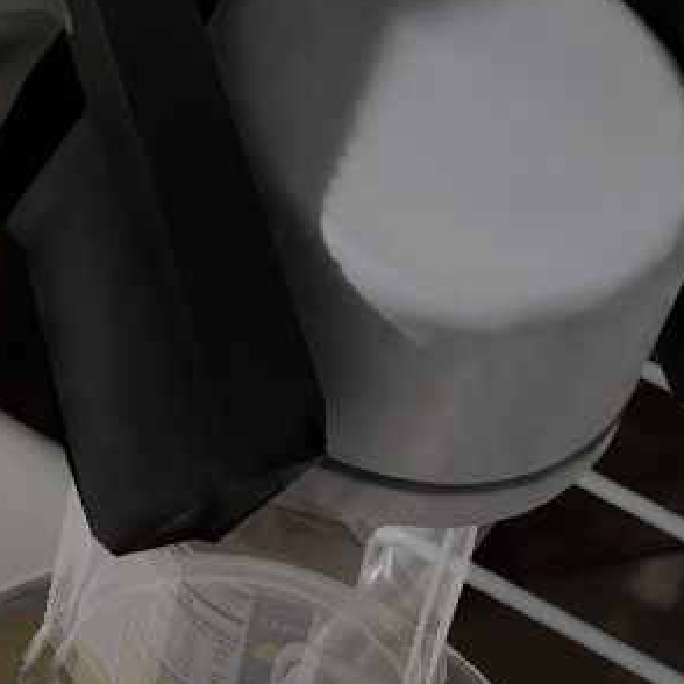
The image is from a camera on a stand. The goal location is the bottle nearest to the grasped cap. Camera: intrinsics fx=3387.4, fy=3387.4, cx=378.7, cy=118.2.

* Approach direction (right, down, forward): [-0.18, 0.73, 0.66]

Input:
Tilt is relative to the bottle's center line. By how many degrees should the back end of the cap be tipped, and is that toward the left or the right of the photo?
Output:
5.7°, toward the left.

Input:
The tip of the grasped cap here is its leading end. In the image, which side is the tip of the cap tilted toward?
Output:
Left
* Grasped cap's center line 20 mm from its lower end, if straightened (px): [444, 67]
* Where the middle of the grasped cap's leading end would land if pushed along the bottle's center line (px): [353, 418]

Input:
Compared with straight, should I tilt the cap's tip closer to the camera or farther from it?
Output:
Closer to the camera.

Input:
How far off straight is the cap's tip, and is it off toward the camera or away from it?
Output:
5.9°, away from the camera

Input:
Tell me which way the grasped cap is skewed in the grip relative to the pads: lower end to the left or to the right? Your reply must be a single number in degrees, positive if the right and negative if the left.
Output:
-0.9
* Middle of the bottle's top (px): [289, 452]
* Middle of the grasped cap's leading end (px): [381, 310]

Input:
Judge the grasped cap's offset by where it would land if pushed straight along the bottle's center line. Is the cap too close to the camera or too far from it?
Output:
Too far

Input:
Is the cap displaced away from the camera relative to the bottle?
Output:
Yes
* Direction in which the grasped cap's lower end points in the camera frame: [-0.26, 0.63, 0.73]
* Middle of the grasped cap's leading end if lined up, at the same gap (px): [316, 343]
